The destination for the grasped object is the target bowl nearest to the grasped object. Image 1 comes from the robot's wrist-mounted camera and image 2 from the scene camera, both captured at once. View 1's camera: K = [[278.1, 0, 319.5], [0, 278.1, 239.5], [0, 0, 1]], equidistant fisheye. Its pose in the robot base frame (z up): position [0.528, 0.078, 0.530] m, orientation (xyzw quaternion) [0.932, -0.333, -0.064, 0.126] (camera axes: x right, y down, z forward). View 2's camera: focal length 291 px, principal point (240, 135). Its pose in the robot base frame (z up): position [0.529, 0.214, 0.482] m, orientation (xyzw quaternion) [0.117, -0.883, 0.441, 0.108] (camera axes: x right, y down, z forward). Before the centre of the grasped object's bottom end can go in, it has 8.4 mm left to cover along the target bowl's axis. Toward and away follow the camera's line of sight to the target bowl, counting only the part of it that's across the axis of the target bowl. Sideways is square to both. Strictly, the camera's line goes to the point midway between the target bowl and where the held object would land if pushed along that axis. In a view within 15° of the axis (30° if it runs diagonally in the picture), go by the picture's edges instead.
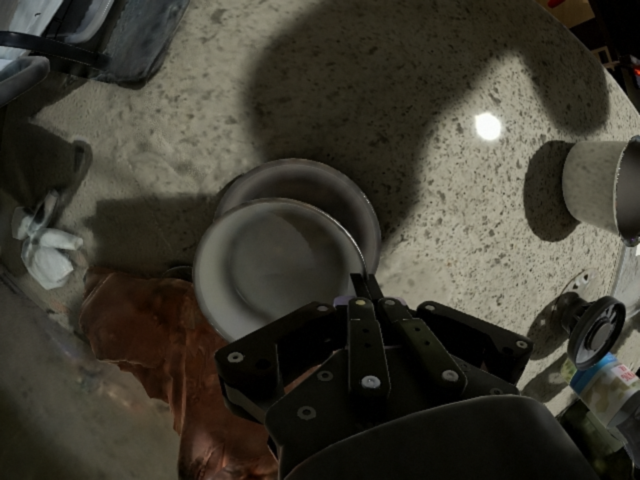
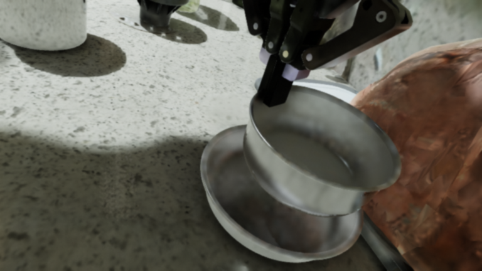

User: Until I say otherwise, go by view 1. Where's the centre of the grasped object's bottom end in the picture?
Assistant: (286, 267)
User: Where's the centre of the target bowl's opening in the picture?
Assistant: (293, 248)
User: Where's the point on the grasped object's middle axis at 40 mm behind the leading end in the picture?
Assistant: (277, 289)
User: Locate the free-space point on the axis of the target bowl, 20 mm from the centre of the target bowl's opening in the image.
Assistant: (289, 257)
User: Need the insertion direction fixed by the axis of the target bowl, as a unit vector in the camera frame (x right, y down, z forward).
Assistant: [0.04, -0.28, 0.96]
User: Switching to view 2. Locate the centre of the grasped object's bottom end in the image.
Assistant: (301, 168)
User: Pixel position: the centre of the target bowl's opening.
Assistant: (284, 177)
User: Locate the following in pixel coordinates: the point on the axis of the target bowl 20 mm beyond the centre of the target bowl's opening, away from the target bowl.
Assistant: (294, 159)
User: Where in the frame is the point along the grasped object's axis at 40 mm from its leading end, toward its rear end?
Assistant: (323, 129)
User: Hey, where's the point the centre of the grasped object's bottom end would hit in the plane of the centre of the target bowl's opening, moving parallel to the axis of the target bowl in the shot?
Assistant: (297, 175)
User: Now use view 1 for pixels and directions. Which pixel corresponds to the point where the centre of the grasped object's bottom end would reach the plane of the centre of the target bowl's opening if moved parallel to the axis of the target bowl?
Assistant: (288, 263)
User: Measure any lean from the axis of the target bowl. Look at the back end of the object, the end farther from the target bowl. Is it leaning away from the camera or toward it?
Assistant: Toward it
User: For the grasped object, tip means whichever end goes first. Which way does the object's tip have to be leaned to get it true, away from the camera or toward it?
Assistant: Toward
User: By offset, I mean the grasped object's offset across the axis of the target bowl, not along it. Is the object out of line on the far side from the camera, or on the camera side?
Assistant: On the far side from the camera, 13 mm.
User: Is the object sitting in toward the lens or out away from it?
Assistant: out
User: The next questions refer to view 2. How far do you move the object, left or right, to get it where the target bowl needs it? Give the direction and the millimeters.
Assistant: 8 mm left
